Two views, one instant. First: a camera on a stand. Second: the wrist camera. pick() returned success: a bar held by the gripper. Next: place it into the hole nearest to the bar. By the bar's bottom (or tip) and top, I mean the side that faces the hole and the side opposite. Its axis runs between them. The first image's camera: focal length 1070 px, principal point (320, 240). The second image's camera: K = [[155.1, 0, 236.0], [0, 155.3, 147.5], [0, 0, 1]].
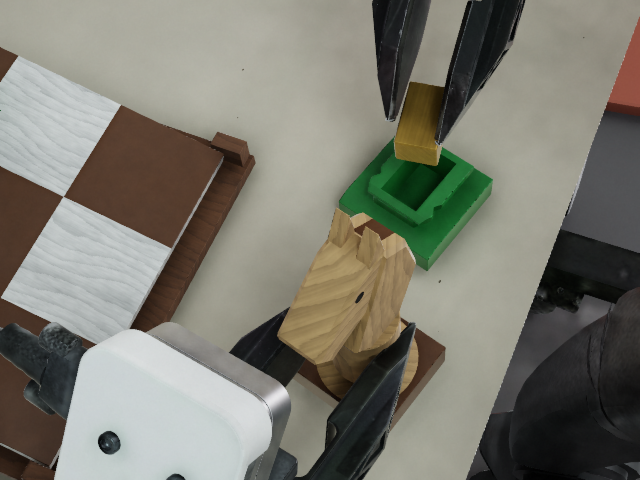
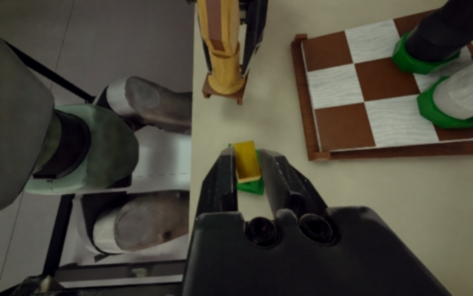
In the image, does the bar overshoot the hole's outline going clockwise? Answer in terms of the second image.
No.

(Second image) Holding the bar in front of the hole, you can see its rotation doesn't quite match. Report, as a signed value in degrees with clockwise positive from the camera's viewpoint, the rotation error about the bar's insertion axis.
-23.2 degrees

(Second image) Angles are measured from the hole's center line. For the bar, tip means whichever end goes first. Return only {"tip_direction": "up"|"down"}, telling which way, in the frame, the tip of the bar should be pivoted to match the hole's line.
{"tip_direction": "up"}

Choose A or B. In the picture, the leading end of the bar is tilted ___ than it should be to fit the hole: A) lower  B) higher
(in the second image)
A

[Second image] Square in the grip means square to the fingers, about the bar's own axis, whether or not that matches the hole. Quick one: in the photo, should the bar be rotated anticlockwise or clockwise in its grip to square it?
It should be rotated clockwise in its grip.

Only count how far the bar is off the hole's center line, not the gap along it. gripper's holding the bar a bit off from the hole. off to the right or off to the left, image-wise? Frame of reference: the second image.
to the left

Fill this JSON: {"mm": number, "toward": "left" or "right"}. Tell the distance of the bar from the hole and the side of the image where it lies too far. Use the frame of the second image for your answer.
{"mm": 2, "toward": "left"}

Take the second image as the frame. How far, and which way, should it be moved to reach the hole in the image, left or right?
2 mm right
